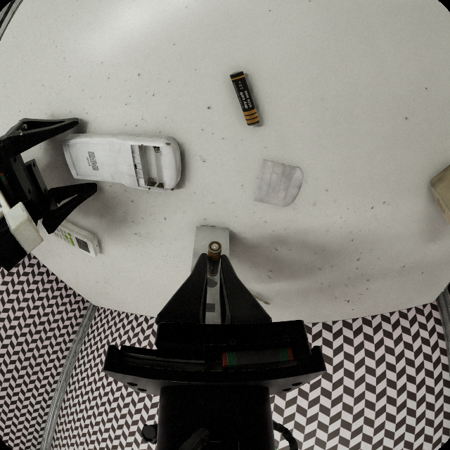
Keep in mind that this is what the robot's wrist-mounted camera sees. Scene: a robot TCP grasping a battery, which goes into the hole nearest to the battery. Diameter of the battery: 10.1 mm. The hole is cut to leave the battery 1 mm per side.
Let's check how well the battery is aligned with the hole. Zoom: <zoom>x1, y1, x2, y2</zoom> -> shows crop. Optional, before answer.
<zoom>140, 220, 240, 320</zoom>
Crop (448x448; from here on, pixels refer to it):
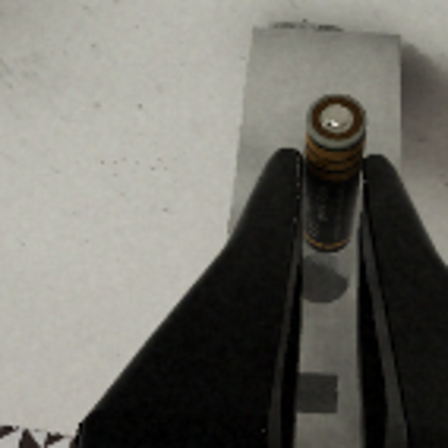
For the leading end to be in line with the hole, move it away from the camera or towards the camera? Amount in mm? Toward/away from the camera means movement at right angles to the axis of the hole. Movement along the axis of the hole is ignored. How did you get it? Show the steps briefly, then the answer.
Leading end at (327, 233), hole at (320, 278)
Gap along the axis ≈ 14.1 mm
Pushed straight in, it lands at (325, 267)
Its miss has a component of 11.2 px away from the camera
Scale that way ≈ 4.15 px/mm
Offset = 11.2 / 4.15 = 2.7 mm
Answer: Towards, 2.7 mm
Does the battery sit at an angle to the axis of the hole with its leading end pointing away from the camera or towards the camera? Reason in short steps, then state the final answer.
Leading end at (327, 233)
30 mm back along its center line: (333, 157)
If it were straight, that would be at (331, 144)
The difference has a component of 12.3 px towards the camera
At about 4.7 px/mm, that's 12.3 / 4.7 = 2.6 mm
Its tail end leans asin(2.6 / 30) = 5° that way, so its leading end points away from the camera
Answer: Away
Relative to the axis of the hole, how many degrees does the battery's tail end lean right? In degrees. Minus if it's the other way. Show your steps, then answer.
Leading end at (327, 233)
30 mm back along its center line: (333, 157)
If it were straight, that would be at (331, 144)
The difference has a component of 2.4 px right
At about 5.8 px/mm, that's 2.4 / 5.8 = 0.4 mm
Its tail end leans asin(0.4 / 30) = 1° that way, so its leading end points left
Answer: 1
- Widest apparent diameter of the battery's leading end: 51 px
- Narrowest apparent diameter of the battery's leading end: 45 px
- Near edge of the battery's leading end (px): (326, 256)
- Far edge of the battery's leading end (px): (328, 210)
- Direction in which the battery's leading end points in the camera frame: [-0.09, 0.62, 0.78]
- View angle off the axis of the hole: 28°
